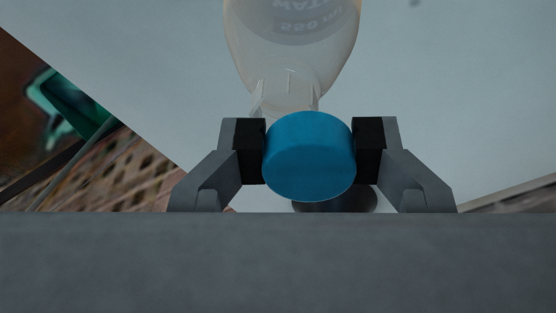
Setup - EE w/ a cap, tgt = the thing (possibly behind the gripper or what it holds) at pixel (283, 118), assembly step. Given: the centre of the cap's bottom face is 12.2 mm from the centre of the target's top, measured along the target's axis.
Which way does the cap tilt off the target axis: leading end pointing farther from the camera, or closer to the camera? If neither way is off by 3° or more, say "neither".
neither
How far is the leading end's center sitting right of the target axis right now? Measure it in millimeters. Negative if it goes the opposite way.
9.2
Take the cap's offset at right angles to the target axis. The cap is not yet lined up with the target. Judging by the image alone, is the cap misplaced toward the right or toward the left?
Toward the right
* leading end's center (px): (308, 142)
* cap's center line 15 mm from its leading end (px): (308, 175)
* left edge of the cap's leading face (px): (264, 140)
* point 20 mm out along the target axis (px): (280, 159)
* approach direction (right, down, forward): [0.06, -0.73, 0.68]
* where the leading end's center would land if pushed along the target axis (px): (309, 118)
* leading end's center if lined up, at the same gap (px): (282, 142)
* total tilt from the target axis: 1.4°
